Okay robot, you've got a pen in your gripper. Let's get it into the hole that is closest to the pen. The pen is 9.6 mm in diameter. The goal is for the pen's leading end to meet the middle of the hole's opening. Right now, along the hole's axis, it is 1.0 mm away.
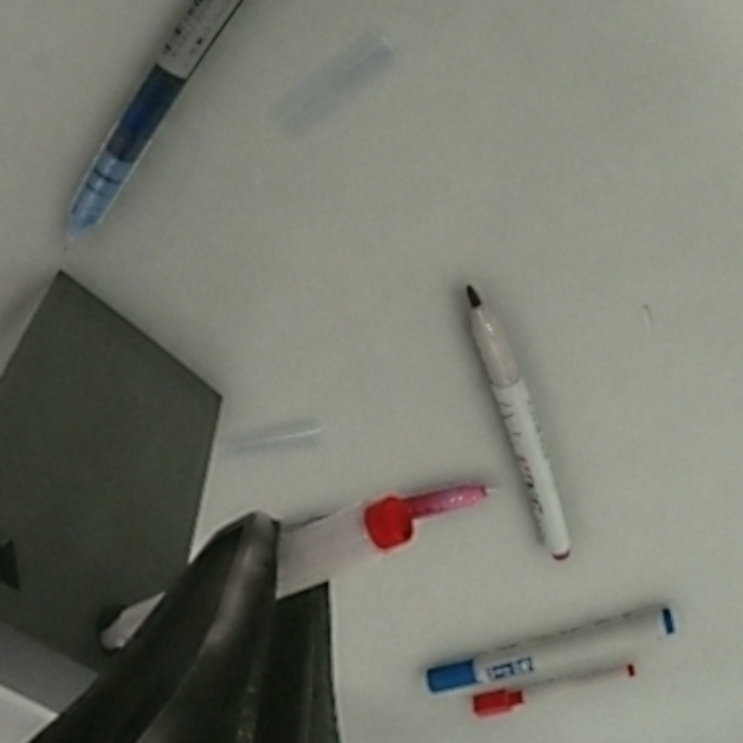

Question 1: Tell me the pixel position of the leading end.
(106, 640)

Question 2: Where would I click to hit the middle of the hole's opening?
(120, 633)

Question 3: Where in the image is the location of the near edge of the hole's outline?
(97, 641)

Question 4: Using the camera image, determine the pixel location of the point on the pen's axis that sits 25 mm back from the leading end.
(169, 614)

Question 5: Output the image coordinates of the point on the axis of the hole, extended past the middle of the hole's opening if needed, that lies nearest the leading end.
(123, 632)

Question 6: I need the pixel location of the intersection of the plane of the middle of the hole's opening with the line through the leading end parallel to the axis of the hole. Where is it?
(103, 641)

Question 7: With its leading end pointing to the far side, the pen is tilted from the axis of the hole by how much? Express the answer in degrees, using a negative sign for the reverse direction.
+3

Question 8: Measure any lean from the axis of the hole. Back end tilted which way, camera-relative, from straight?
Toward the camera.

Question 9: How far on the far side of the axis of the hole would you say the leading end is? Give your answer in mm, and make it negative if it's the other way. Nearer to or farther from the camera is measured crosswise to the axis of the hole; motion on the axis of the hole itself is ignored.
-5.9
